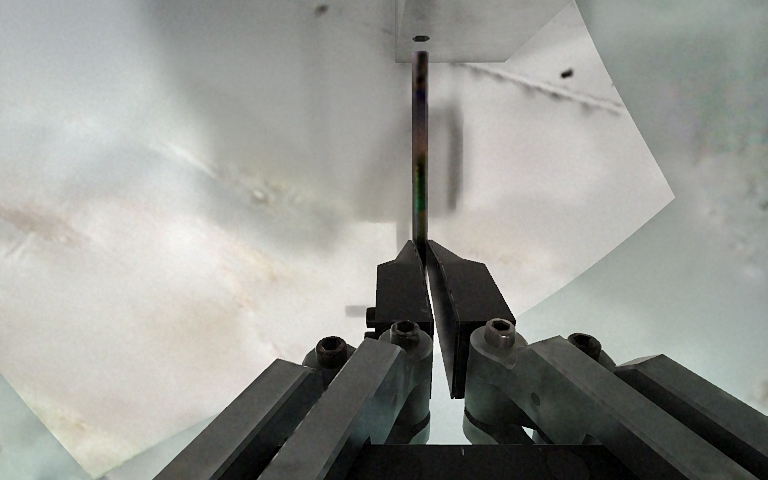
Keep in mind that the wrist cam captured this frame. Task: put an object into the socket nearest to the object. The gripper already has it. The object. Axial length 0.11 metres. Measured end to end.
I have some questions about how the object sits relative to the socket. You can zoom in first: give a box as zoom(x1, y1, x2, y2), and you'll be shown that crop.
zoom(320, 0, 490, 170)
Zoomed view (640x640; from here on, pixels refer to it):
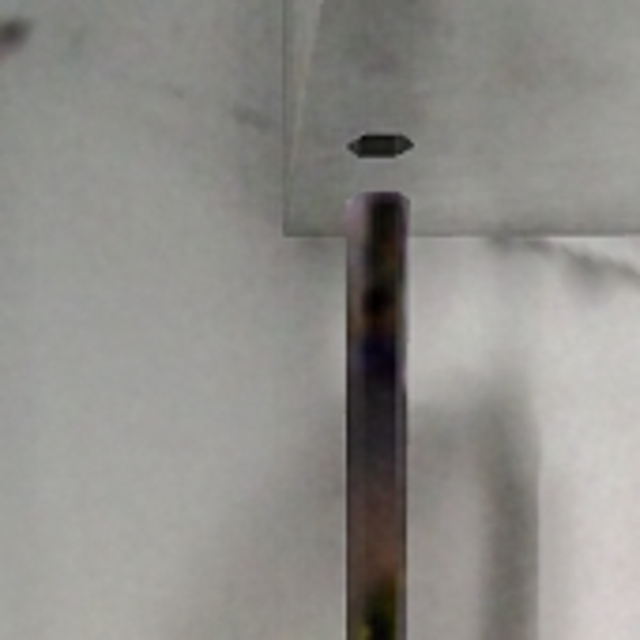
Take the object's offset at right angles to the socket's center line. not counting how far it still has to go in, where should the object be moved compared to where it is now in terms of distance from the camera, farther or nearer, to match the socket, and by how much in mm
farther, 3.0 mm
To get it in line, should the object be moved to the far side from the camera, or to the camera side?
To the far side from the camera, 3.0 mm.
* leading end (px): [377, 199]
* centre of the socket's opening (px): [380, 146]
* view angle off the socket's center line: 71 degrees
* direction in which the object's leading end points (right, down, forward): [-0.02, -0.98, -0.19]
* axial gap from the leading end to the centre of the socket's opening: 0.52 cm
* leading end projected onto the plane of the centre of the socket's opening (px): [377, 133]
